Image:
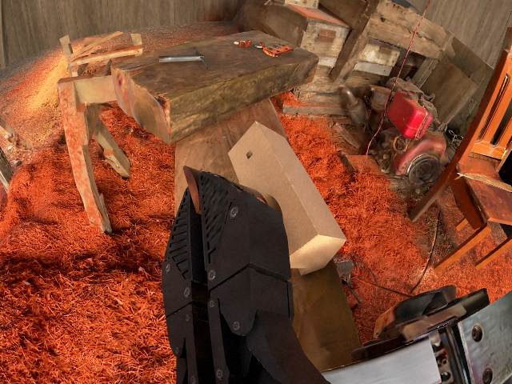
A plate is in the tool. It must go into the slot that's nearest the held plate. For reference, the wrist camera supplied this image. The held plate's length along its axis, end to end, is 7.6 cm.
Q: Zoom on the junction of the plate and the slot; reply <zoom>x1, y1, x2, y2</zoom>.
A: <zoom>140, 120, 340, 320</zoom>
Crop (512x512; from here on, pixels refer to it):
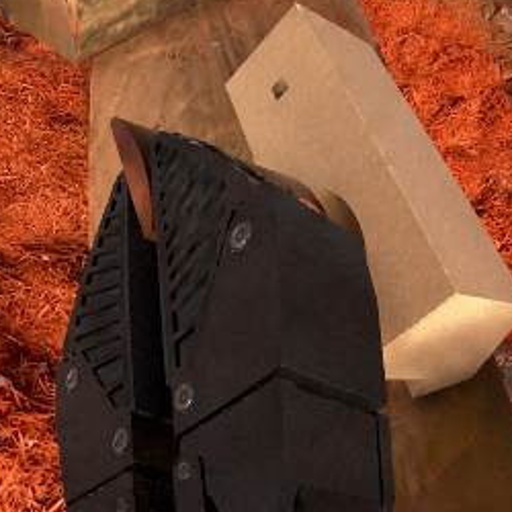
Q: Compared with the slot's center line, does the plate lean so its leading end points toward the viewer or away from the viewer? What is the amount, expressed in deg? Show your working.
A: If it were straight, the plate would be seen about 45° from end-on
It's seen about 36° from end-on
Its back end leans 45 - 36 = 9° toward the viewer, so its leading end points away from the viewer
Answer: 9° away
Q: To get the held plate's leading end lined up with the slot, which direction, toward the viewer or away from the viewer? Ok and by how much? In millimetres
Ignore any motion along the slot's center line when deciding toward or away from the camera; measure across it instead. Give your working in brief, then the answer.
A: Leading end at [319, 218], slot at [346, 228]
Gap along the axis ≈ 11.3 mm
Pushed straight in, it lands at [342, 224]
Its miss has a component of 4.1 px away from the viewer
Scale that way ≈ 2.29 px/mm
Offset = 4.1 / 2.29 = 1.8 mm
Answer: 1.8 mm toward
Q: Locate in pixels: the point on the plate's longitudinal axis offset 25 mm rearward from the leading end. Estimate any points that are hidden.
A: [269, 204]
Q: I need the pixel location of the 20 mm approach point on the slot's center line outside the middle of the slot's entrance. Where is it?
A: [302, 216]
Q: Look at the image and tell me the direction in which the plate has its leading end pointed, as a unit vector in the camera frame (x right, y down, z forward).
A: [0.59, 0.19, 0.78]
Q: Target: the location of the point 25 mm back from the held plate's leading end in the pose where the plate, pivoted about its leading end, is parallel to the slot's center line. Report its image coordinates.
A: [259, 202]
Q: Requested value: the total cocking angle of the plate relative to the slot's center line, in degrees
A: 9
